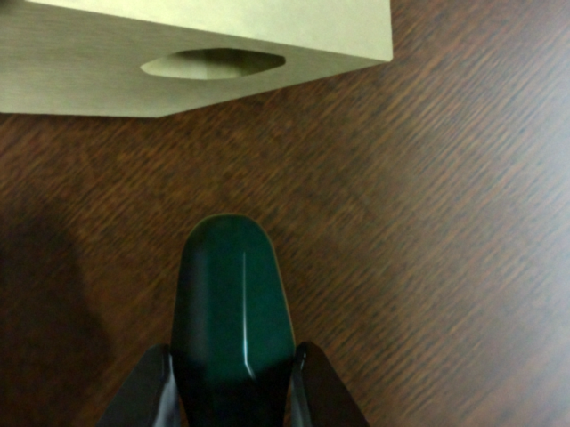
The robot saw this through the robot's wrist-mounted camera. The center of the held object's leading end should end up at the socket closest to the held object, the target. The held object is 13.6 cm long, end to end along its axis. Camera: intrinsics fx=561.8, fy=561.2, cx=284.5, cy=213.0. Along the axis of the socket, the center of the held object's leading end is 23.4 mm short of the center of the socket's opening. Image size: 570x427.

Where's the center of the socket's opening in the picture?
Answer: [214, 65]

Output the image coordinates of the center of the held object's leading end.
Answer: [226, 213]

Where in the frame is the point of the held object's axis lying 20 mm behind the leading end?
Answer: [232, 332]

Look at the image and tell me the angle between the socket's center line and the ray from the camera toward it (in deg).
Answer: 78 degrees

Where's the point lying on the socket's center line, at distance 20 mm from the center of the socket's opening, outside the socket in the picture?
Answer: [224, 193]

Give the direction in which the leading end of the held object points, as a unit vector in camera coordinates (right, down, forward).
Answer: [-0.06, -1.00, 0.01]

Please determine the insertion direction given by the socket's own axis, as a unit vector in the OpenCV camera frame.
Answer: [-0.07, -1.00, -0.06]

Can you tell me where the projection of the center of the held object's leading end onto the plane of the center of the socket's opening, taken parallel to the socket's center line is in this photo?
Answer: [215, 71]

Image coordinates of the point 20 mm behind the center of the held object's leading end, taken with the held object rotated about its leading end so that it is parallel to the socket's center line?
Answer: [235, 330]

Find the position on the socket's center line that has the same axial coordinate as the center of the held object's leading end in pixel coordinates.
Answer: [225, 214]

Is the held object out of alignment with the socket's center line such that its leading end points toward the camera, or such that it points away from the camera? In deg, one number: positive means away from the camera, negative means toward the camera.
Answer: 4

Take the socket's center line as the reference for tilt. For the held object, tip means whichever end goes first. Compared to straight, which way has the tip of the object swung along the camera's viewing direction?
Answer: Away from the camera

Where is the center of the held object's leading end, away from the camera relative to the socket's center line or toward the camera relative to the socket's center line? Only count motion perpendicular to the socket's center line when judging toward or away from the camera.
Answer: away

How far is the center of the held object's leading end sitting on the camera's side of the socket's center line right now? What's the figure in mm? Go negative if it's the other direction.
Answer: -4

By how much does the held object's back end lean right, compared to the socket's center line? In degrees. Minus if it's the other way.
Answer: -1
